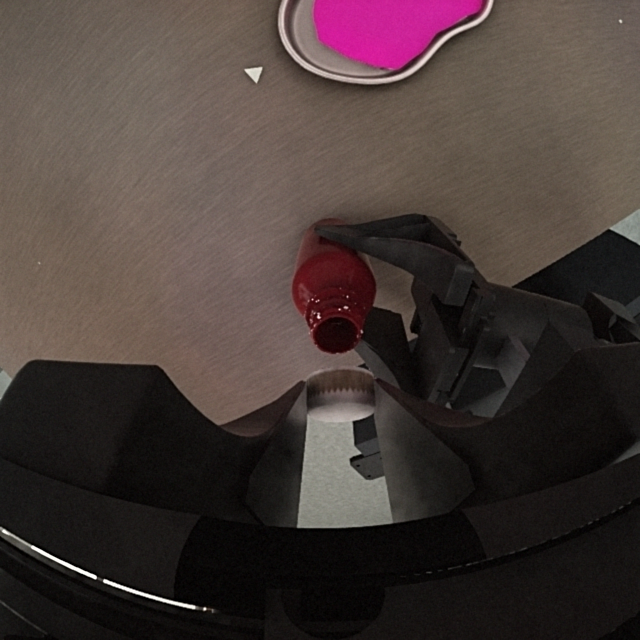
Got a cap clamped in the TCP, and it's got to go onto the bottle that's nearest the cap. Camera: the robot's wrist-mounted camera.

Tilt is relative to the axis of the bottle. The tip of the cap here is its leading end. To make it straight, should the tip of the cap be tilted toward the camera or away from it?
The tip should be tilted 24° away from the camera.
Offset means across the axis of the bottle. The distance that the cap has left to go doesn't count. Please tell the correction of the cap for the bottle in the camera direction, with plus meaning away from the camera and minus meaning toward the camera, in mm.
-5 mm
